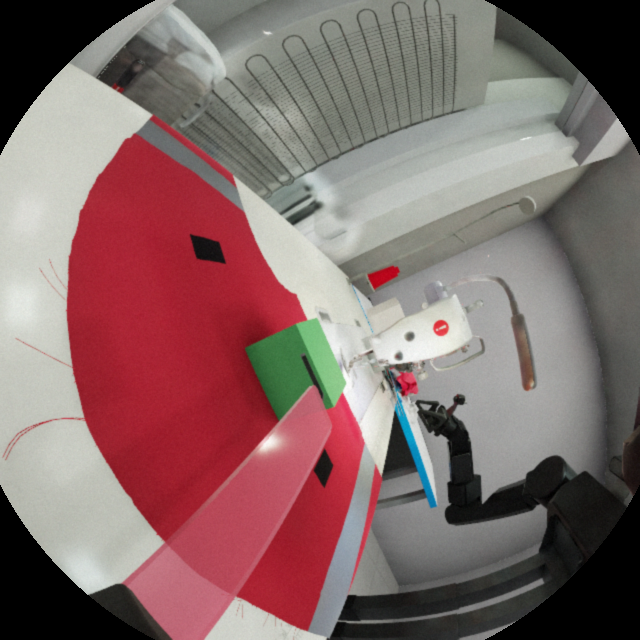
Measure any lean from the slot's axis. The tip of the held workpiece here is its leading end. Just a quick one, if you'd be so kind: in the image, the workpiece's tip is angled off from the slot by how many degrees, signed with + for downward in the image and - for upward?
-5°
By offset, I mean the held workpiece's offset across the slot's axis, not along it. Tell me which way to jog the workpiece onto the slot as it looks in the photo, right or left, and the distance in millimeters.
Left, 15 millimeters
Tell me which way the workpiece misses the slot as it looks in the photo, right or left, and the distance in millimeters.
Right, 15 millimeters
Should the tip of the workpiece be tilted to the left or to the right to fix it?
The tip should be tilted to the left.
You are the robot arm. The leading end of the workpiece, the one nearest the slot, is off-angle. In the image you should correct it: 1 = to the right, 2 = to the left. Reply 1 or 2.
2
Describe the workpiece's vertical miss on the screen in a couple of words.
Too far down
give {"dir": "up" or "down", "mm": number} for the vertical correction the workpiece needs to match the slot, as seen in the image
{"dir": "up", "mm": 9}
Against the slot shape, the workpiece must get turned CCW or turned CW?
CCW
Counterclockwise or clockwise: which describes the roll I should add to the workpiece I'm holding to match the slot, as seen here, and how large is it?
Counterclockwise, 5°.
